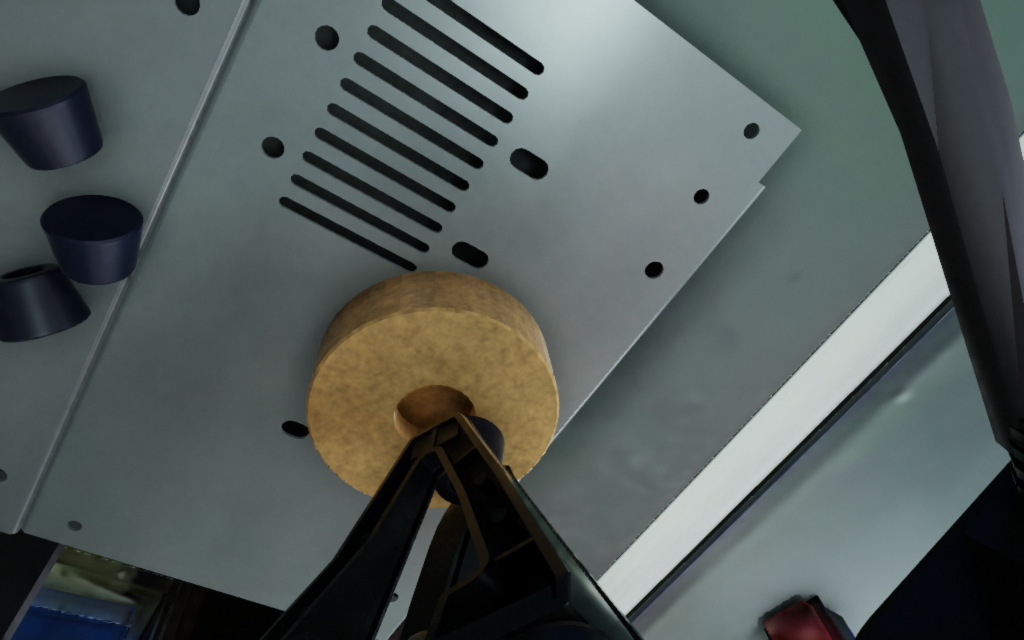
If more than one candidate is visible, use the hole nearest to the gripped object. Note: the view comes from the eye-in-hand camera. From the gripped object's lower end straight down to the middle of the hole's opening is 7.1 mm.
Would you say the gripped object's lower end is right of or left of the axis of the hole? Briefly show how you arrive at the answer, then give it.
Leading end at [465, 444], hole at [435, 418]
Gap along the axis ≈ 7.1 mm
Pushed straight in, it lands at [464, 425]
Its miss has a component of 29.0 px right
Scale that way ≈ 4.17 px/mm
Offset = 29.0 / 4.17 = 7.0 mm
Answer: right
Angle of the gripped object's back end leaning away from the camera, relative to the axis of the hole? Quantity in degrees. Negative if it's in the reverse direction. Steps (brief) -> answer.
If it were straight, the gripped object would be seen about 40° from end-on
It's seen about 41° from end-on
Its back end leans 41 - 40 = 1° away from the camera, so its leading end points towards the camera
Answer: 1
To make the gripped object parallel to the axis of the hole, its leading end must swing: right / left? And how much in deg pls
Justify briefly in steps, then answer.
Leading end at [465, 444]
10 mm back along its center line: [466, 475]
If it were straight, that would be at [467, 474]
The difference has a component of 0.8 px left
At about 4.53 px/mm, that's 0.8 / 4.53 = 0.2 mm
Its back end leans asin(0.2 / 10) = 1° that way, so its leading end points right
Answer: left, 1°
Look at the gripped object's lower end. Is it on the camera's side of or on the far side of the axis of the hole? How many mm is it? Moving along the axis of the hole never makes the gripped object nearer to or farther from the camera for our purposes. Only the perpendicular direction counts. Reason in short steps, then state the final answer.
Leading end at [465, 444], hole at [435, 418]
Gap along the axis ≈ 7.1 mm
Pushed straight in, it lands at [464, 425]
Its miss has a component of 8.4 px away from the camera
Scale that way ≈ 3.28 px/mm
Offset = 8.4 / 3.28 = 2.6 mm
Answer: far side, 2.6 mm
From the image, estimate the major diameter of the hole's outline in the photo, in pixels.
82 px
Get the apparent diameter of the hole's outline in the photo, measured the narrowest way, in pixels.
64 px
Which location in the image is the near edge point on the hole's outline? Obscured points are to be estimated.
[433, 385]
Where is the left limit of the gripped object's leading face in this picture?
[425, 446]
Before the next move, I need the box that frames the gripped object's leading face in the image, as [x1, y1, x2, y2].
[426, 414, 504, 473]
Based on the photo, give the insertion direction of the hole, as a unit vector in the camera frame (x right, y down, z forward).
[-0.10, -0.50, 0.86]
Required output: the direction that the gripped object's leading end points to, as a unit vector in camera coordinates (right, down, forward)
[-0.08, -0.52, 0.85]
